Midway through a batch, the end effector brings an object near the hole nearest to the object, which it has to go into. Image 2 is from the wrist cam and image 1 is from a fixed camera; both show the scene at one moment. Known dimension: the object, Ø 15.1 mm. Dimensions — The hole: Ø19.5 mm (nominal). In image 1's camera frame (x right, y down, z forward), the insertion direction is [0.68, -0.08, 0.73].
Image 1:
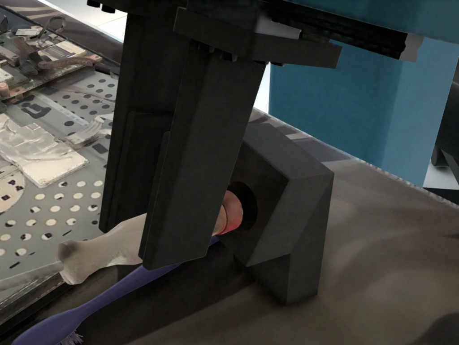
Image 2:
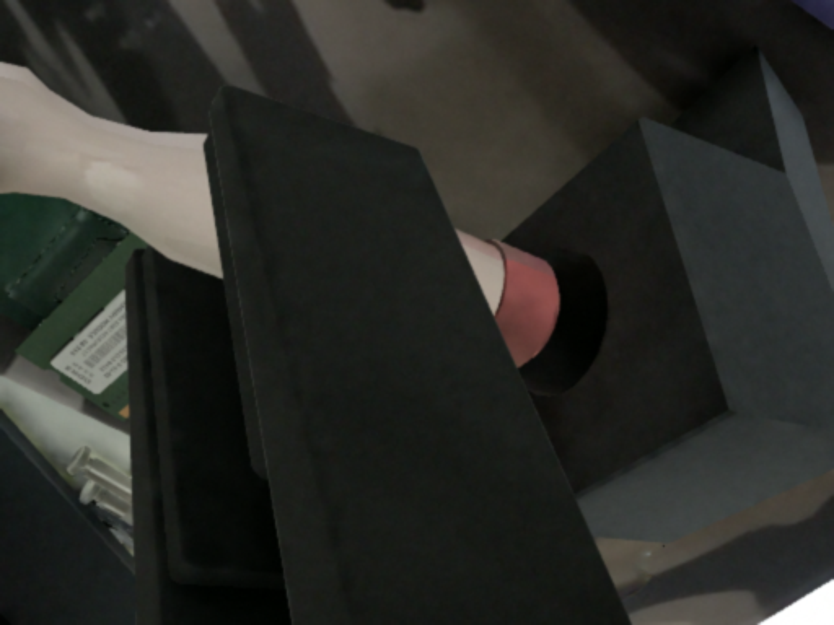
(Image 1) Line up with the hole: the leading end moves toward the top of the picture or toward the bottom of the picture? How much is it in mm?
0 mm
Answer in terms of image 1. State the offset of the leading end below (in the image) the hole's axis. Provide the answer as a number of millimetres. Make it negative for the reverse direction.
0
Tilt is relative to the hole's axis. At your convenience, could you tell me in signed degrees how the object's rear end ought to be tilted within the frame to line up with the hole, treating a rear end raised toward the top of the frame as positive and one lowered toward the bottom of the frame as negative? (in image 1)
+6°
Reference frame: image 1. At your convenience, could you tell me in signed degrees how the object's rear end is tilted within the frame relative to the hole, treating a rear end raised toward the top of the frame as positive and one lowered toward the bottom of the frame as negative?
-6°
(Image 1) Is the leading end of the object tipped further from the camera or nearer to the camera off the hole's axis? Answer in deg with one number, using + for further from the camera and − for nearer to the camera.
-5
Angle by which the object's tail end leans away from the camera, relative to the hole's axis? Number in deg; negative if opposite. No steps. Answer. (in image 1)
5
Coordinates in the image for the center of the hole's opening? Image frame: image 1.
[237, 207]
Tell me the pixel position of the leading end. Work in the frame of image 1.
[231, 208]
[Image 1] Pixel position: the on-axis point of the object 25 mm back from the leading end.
[178, 226]
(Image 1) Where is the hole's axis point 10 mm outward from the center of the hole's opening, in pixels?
[219, 210]
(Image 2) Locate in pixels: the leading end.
[529, 316]
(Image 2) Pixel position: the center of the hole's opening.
[553, 320]
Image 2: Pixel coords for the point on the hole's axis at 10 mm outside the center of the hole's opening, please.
[492, 306]
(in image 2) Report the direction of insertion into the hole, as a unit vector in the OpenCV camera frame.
[0.83, 0.18, 0.53]
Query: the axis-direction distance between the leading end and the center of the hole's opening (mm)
4
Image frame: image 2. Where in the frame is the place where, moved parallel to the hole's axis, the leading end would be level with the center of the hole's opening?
[552, 322]
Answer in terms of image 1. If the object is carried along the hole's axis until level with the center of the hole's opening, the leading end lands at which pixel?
[238, 207]
